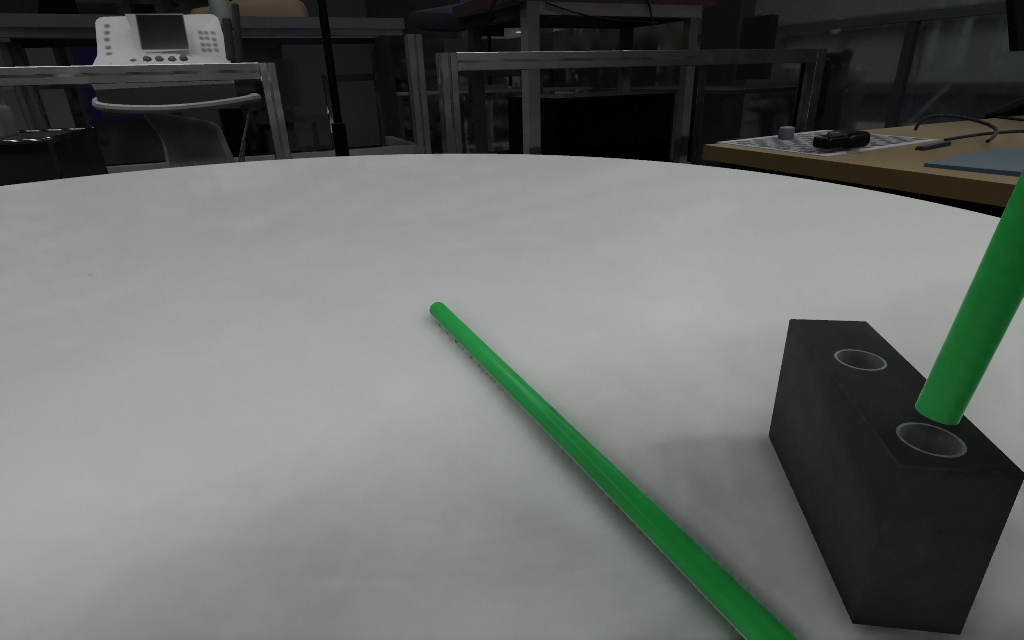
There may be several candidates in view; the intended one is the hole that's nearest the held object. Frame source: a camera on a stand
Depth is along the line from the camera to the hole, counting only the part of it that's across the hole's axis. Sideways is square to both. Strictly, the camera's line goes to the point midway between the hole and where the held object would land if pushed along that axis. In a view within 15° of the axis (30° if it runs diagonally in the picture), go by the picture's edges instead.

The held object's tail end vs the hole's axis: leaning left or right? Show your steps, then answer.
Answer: Bottom at [936, 413]
30 mm back along its center line: [1005, 273]
If it were straight, that would be at [981, 271]
The difference has a component of 24.2 px right
At about 7.17 px/mm, that's 24.2 / 7.17 = 3.4 mm
Its tail end leans asin(3.4 / 30) = 7° that way, so its bottom points left
So: Right

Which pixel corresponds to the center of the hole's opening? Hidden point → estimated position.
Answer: [930, 439]

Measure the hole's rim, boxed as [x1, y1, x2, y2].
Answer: [899, 424, 963, 455]

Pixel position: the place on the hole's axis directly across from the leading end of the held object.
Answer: [938, 414]

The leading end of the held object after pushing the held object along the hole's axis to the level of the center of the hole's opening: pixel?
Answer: [928, 438]
